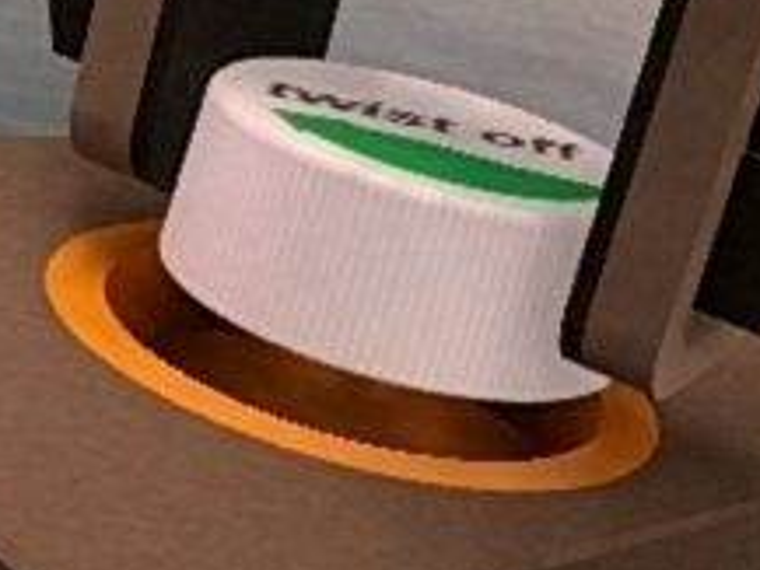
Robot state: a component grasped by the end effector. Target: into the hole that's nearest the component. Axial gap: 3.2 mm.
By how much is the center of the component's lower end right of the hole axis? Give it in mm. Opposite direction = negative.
1
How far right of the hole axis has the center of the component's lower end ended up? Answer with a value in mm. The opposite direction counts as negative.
1
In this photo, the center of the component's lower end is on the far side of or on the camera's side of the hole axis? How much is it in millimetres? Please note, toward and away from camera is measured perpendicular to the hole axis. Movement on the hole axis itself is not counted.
2 mm to the far side
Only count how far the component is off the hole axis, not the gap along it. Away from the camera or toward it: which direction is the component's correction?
Toward the camera.
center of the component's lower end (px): (393, 298)
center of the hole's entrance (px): (359, 341)
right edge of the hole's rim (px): (605, 413)
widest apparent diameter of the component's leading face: 478 px
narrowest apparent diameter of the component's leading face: 149 px
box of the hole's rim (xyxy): [105, 240, 604, 461]
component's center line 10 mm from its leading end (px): (432, 164)
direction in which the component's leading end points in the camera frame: [-0.28, 0.93, 0.22]
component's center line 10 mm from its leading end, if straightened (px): (433, 165)
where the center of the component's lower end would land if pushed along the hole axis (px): (381, 340)
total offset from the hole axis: 2 mm
